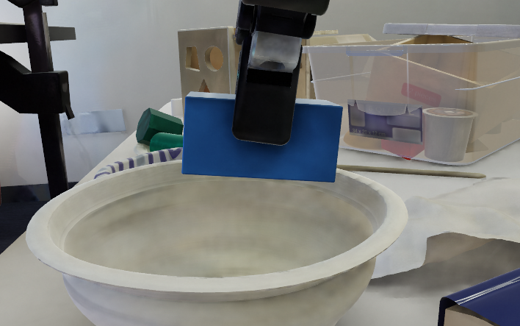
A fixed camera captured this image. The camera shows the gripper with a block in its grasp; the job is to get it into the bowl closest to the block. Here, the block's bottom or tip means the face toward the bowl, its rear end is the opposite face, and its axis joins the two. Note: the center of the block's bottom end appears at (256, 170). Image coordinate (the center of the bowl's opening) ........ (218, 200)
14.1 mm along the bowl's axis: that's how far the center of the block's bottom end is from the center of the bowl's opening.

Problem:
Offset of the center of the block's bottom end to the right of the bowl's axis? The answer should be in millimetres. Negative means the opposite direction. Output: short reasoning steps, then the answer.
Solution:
Bottom at (256, 170), bowl at (218, 200)
Gap along the axis ≈ 14.1 mm
Pushed straight in, it lands at (257, 202)
Its miss has a component of 38.3 px right
Scale that way ≈ 2.34 px/mm
Offset = 38.3 / 2.34 = 16.4 mm
Answer: 16.4
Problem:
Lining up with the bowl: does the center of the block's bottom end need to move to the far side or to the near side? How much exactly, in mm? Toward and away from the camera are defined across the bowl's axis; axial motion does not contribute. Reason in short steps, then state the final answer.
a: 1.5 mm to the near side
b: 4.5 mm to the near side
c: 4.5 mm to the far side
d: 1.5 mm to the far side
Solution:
Bottom at (256, 170), bowl at (218, 200)
Gap along the axis ≈ 14.1 mm
Pushed straight in, it lands at (257, 202)
Its miss has a component of 3.5 px to the near side
Scale that way ≈ 0.77 px/mm
Offset = 3.5 / 0.77 = 4.5 mm
Answer: c
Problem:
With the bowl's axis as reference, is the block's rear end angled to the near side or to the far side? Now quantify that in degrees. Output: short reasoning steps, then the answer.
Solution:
Bottom at (256, 170)
10 mm back along its center line: (257, 146)
If it were straight, that would be at (255, 146)
The difference has a component of 0.3 px to the far side
At about 0.55 px/mm, that's 0.3 / 0.55 = 0.5 mm
Its rear end leans asin(0.5 / 10) = 3° that way, so its bottom points to the near side
Answer: far side, 3°
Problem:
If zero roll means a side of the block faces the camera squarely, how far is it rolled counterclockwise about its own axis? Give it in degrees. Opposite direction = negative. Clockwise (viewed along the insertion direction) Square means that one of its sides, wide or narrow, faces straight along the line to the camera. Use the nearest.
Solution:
5
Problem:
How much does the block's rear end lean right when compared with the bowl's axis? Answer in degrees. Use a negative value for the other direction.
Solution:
6
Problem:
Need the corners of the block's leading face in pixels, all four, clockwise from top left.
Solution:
(186, 159), (320, 166), (335, 183), (181, 174)
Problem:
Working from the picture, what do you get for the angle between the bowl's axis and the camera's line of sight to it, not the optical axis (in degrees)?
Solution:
71°
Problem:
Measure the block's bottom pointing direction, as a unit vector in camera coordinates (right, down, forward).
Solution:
[-0.07, 0.98, 0.20]
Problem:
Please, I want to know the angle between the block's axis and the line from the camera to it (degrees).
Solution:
78°
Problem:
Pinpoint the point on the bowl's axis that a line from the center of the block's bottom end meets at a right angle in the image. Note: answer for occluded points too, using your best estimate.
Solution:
(217, 169)
